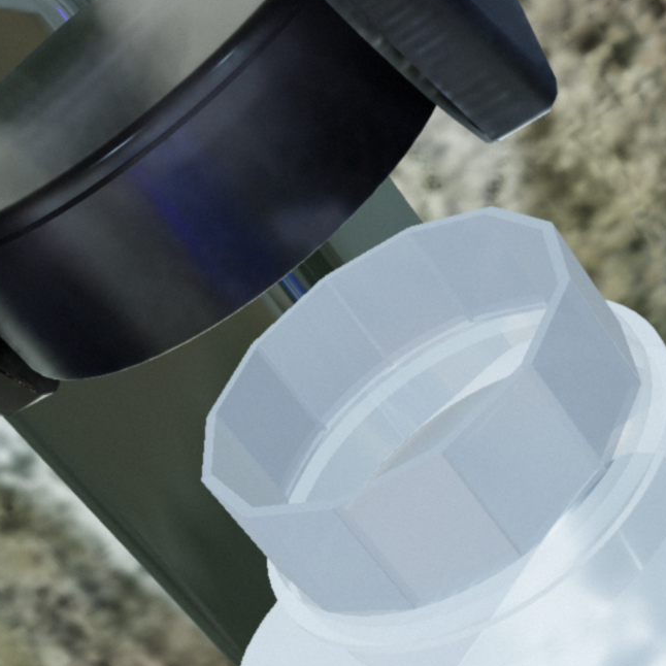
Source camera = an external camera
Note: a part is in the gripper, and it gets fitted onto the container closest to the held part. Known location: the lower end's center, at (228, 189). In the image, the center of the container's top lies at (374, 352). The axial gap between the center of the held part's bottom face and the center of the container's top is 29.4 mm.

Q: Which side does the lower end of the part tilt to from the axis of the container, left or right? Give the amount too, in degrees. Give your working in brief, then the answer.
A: Lower end at (228, 189)
10 mm back along its center line: (168, 116)
If it were straight, that would be at (171, 115)
The difference has a component of 2.2 px left
At about 9.96 px/mm, that's 2.2 / 9.96 = 0.2 mm
Its top leans asin(0.2 / 10) = 1° that way, so its lower end points right
=> Right, 1°
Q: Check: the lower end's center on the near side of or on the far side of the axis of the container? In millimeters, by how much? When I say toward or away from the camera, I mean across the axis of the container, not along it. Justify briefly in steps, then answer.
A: Lower end at (228, 189), container at (374, 352)
Gap along the axis ≈ 29.4 mm
Pushed straight on, it lands at (383, 387)
Its miss has a component of 33.6 px to the near side
Scale that way ≈ 4.35 px/mm
Offset = 33.6 / 4.35 = 7.7 mm
=> Near side, 7.7 mm
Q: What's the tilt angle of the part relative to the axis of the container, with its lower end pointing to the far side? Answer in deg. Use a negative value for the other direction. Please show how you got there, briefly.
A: If it were straight, the part would be seen about 70° from end-on
It's seen about 71° from end-on
Its top leans 71 - 70 = 1° to the far side, so its lower end points to the near side
=> -1
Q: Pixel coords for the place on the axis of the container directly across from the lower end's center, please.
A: (225, 160)
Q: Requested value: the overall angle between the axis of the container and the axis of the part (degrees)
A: 2°
